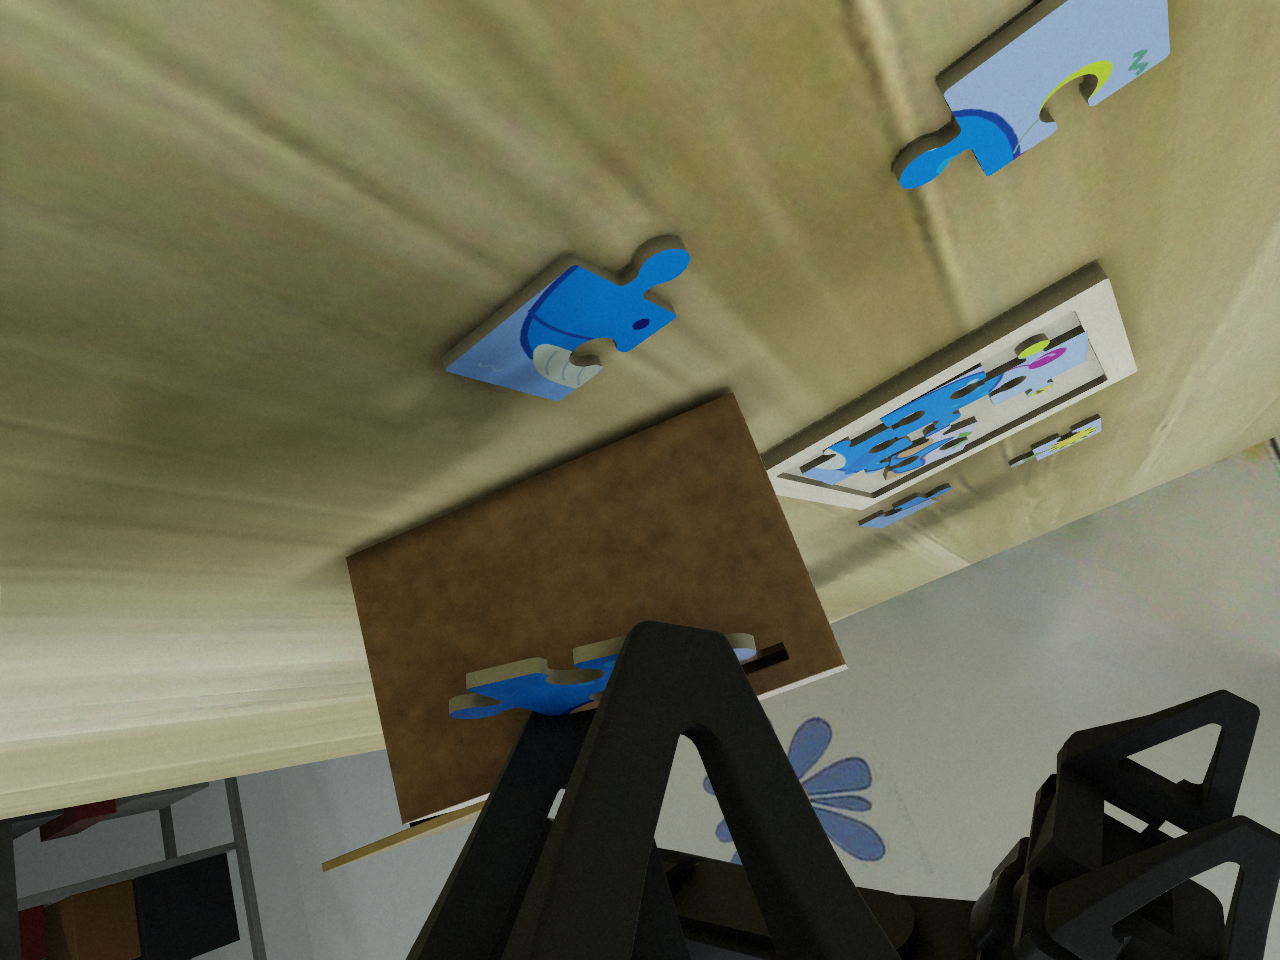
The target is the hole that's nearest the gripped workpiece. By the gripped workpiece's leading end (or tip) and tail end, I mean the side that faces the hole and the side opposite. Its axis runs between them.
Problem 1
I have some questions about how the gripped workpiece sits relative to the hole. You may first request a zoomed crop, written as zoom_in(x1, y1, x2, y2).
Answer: zoom_in(510, 420, 960, 870)
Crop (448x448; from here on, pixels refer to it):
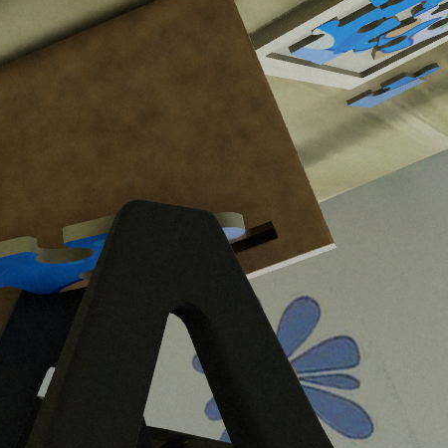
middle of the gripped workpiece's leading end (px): [119, 272]
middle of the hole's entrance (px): [155, 273]
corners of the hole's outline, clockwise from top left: [38, 307], [271, 220], [278, 237], [43, 324]
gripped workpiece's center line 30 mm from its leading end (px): [45, 239]
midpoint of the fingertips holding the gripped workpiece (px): [109, 248]
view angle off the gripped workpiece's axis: 23°
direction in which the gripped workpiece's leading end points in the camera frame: [0.35, 0.39, 0.85]

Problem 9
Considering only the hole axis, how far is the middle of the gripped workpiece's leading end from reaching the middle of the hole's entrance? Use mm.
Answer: Hard to tell from nearly end-on: roughly 21 to 40 mm. A side view would help.
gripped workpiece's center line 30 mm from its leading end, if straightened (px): [62, 272]
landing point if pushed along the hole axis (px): [157, 273]
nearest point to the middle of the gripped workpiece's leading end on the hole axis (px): [116, 272]

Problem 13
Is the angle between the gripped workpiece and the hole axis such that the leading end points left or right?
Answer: right

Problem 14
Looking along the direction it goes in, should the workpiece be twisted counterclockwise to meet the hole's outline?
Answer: Yes.

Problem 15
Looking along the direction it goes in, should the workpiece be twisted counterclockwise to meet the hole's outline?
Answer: Yes.

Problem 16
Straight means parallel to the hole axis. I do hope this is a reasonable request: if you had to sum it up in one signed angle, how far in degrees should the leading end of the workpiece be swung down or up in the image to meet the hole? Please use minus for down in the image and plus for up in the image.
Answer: +9°

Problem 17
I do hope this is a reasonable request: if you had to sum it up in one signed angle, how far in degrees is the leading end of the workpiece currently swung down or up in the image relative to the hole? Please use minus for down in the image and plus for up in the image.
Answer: -9°
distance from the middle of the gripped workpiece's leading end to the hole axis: 0.6 mm
